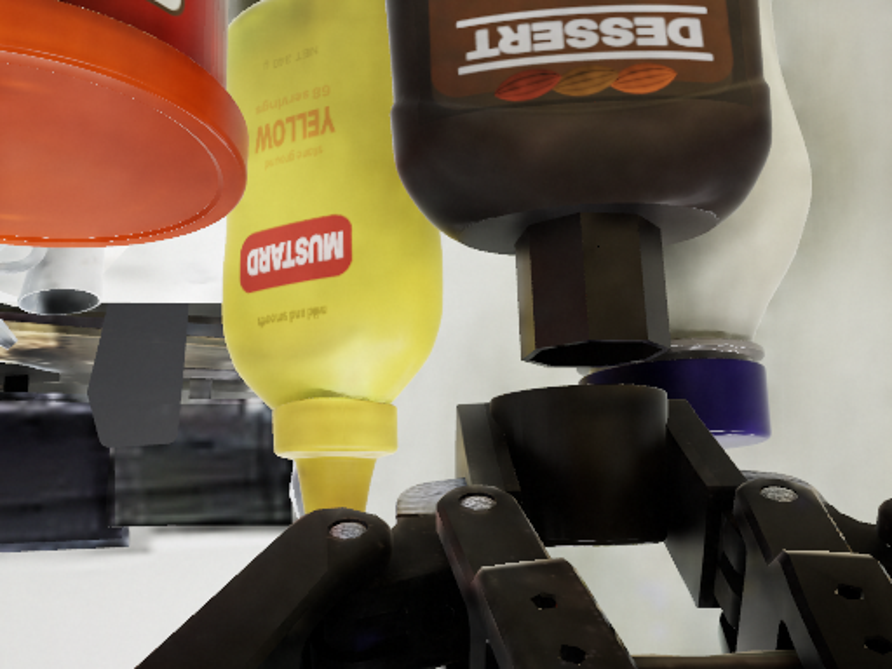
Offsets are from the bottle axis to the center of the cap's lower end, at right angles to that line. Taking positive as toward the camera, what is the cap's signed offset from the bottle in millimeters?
-5.1 mm
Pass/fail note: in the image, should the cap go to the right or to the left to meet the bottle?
To the right
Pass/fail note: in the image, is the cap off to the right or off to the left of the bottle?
Off to the left
